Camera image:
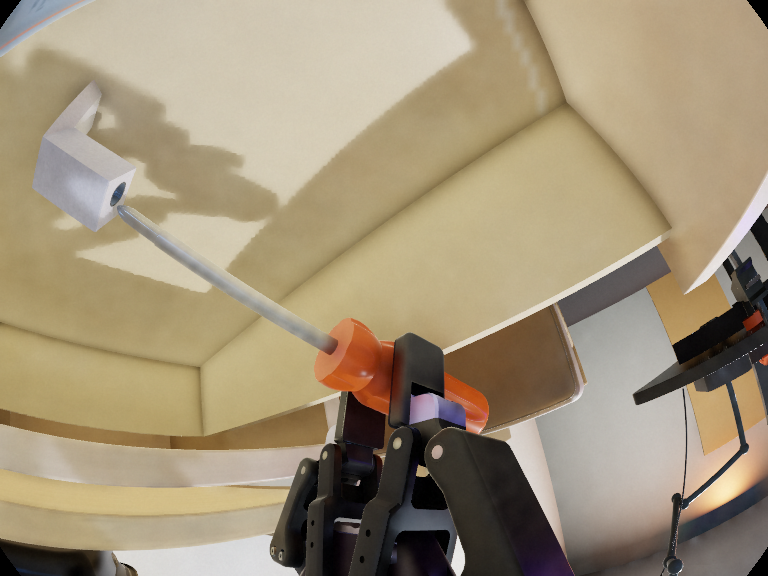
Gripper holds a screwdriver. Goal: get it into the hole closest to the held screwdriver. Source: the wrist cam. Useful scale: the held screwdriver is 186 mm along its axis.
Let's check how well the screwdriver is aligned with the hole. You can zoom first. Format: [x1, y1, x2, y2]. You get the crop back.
[80, 170, 180, 270]
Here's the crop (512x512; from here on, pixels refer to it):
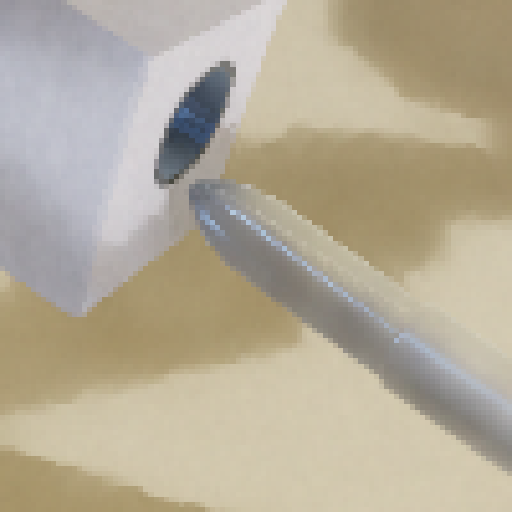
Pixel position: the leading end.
(193, 187)
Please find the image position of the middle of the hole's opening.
(194, 123)
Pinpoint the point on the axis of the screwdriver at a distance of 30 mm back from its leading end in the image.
(498, 409)
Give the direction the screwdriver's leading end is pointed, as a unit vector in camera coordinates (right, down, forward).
[-0.76, -0.52, -0.39]
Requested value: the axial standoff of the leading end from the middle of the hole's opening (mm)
1.9 mm
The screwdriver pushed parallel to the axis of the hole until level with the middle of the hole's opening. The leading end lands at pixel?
(174, 175)
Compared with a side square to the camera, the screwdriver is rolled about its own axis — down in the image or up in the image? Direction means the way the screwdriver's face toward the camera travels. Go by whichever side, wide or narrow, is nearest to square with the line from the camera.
Down
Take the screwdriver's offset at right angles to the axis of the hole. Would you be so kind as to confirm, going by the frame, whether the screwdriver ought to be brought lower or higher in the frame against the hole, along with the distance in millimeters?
Higher, 3.8 mm
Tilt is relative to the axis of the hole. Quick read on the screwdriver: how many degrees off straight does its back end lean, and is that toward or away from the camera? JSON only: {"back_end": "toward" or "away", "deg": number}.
{"back_end": "toward", "deg": 4}
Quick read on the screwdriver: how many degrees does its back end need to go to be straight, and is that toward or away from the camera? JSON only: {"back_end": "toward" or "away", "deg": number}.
{"back_end": "away", "deg": 4}
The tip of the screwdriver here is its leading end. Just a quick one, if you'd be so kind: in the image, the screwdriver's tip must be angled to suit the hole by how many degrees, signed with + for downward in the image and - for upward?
+4°
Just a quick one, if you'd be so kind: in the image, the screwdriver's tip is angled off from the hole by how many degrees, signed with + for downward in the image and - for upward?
-4°
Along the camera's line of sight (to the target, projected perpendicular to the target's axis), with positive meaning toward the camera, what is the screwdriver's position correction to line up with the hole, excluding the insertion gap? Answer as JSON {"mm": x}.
{"mm": 1.8}
